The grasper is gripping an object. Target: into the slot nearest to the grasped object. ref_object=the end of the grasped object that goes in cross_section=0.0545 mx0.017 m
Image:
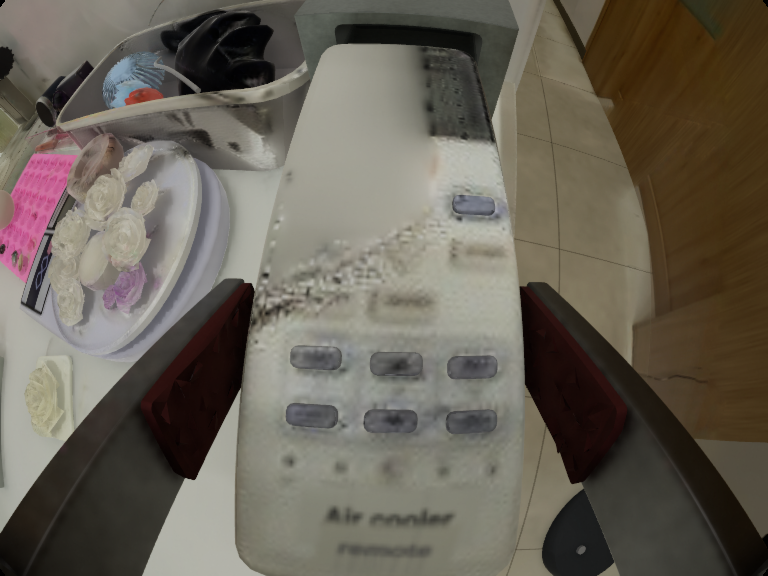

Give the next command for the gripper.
Tilt the object's back end 5 degrees left and 3 degrees away from the camera, pivoting on its leading end. Shift the object 0.0022 m right and 0.0020 m towards the camera. Then guide it straight in.
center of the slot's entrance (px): [407, 45]
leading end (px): [398, 60]
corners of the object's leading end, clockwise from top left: [332, 42], [466, 48], [459, 81], [336, 76]
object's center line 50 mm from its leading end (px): [395, 154]
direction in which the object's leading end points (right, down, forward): [0.05, -0.95, 0.32]
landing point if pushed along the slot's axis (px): [401, 48]
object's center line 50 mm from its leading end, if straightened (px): [378, 157]
